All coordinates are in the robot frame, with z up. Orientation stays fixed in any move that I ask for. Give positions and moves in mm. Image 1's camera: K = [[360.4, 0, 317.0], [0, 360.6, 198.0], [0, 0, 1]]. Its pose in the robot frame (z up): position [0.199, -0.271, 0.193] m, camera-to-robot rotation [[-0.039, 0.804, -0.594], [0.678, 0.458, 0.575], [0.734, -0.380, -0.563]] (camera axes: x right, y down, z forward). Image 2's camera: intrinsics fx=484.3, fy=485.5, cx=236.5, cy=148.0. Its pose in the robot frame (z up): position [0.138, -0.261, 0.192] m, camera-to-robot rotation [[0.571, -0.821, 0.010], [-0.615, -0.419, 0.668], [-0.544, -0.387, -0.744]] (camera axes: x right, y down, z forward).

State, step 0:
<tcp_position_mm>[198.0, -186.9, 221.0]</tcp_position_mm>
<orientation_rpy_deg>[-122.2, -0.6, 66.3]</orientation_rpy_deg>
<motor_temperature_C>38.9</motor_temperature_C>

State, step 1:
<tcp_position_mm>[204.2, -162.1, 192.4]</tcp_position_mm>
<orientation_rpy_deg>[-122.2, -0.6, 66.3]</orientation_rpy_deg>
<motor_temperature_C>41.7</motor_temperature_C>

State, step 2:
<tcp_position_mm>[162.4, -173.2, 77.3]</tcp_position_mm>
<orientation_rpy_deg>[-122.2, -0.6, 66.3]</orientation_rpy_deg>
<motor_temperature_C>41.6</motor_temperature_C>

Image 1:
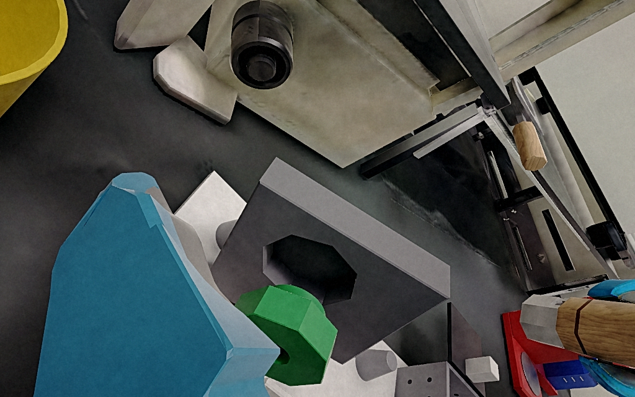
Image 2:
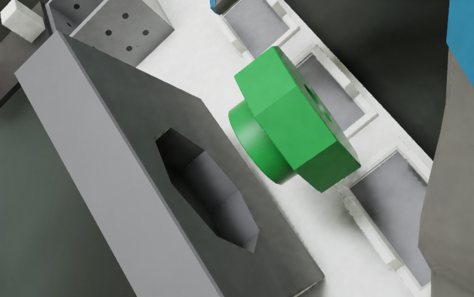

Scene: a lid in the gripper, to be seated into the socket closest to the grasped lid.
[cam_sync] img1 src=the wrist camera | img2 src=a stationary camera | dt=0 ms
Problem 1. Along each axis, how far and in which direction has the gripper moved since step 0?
[-35.6, 13.7, -143.7]

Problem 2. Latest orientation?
[-122.2, -0.6, 66.3]

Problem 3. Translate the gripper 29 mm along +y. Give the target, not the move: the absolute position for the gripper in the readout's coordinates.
[162.4, -144.2, 77.3]

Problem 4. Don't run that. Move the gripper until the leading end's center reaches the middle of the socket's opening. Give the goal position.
[143.8, -166.4, 76.7]
